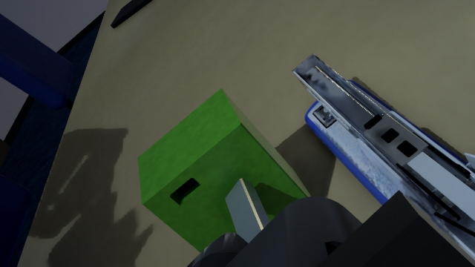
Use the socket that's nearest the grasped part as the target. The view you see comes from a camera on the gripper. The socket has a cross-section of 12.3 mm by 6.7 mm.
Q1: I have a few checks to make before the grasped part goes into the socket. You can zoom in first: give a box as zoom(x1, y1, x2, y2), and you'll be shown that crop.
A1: zoom(140, 27, 380, 267)
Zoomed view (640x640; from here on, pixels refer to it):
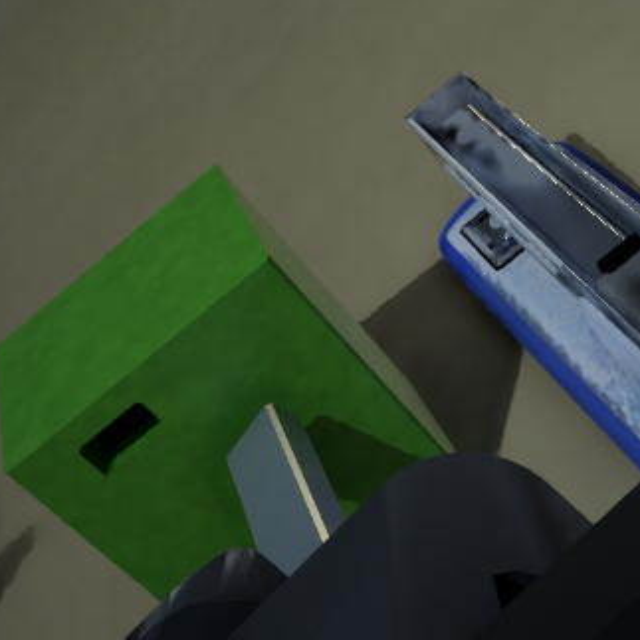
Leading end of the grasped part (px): (261, 439)
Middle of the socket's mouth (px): (122, 438)
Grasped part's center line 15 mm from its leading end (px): (285, 497)
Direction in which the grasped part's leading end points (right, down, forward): [-0.22, -0.44, 0.87]
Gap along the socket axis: 4.7 mm
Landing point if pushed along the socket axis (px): (254, 422)
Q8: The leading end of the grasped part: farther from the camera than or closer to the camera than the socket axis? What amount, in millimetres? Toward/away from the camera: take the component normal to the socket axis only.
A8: 5.1 mm farther
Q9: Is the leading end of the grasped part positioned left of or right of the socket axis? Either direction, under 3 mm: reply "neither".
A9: Right
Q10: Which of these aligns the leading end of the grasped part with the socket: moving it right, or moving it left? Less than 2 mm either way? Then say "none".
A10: Left
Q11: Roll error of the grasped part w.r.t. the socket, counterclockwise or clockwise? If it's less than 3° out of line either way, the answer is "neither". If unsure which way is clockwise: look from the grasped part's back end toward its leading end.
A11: Counterclockwise
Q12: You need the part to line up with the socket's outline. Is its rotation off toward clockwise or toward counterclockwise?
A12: It's off toward counterclockwise.
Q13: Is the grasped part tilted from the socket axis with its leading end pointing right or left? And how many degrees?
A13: 1° right
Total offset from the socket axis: 20.4 mm
